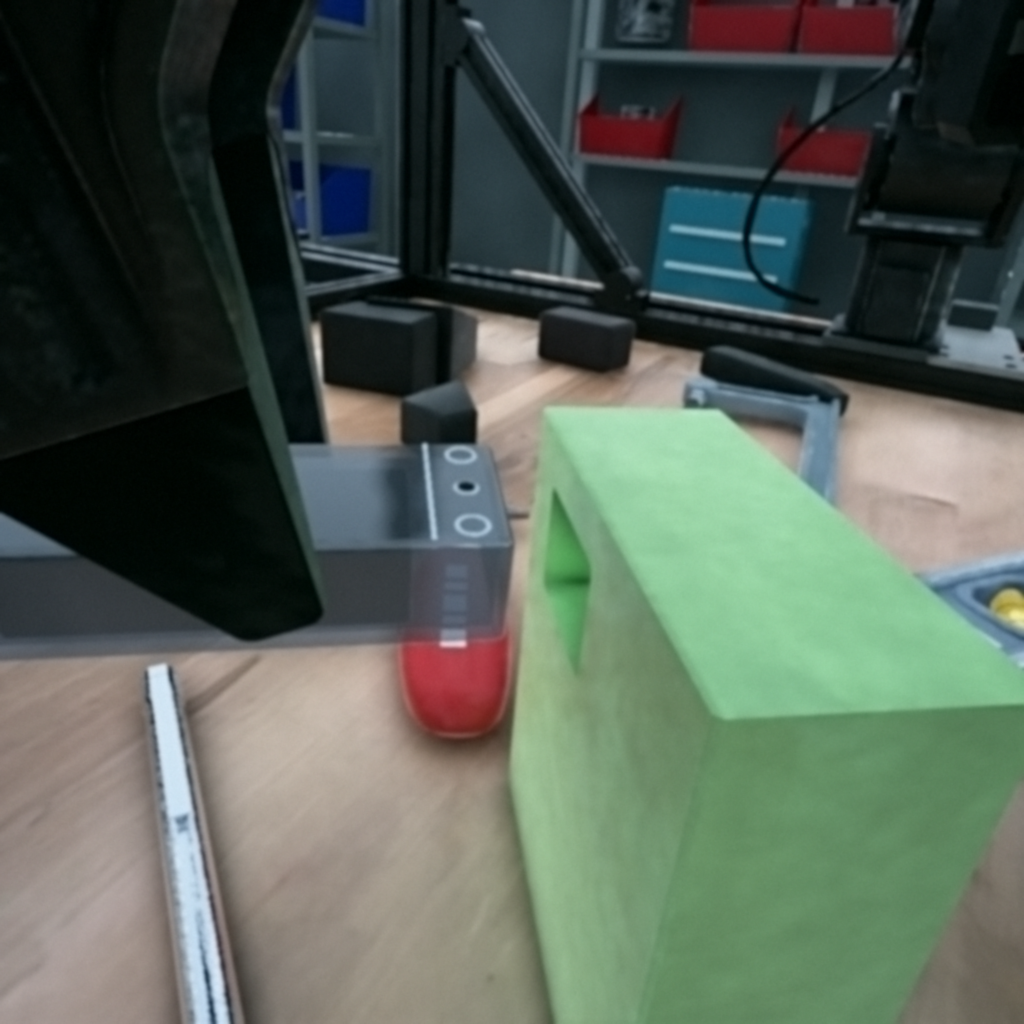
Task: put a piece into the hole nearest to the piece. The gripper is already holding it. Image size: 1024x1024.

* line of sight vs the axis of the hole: 77 degrees
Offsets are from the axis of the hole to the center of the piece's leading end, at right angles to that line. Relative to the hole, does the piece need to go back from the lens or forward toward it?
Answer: Back from the lens, 4.8 mm.
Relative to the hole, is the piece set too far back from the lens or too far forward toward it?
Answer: Too far forward toward the lens, 4.8 mm.
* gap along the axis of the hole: 1.05 cm
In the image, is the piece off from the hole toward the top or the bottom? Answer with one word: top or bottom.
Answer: top
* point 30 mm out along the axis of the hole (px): [359, 580]
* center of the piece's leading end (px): [498, 537]
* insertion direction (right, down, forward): [0.99, 0.00, 0.16]
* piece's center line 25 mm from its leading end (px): [316, 541]
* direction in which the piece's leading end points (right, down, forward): [0.99, -0.01, 0.17]
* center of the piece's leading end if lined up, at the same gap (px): [494, 577]
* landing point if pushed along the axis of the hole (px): [571, 537]
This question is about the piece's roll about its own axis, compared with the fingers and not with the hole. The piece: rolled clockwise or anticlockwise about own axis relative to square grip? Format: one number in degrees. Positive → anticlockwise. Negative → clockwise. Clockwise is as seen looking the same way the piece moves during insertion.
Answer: -6
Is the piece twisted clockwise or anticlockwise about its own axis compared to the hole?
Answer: clockwise
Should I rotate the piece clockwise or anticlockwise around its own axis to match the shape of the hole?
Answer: anticlockwise
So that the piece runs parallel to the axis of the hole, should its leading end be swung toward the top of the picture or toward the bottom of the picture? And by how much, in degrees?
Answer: 1 degree down
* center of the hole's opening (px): [564, 576]
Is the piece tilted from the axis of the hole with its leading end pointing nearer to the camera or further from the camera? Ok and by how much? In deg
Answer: 0 degrees
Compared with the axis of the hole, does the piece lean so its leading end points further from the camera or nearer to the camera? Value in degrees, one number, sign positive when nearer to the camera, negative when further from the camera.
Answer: 0
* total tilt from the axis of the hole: 1 degree
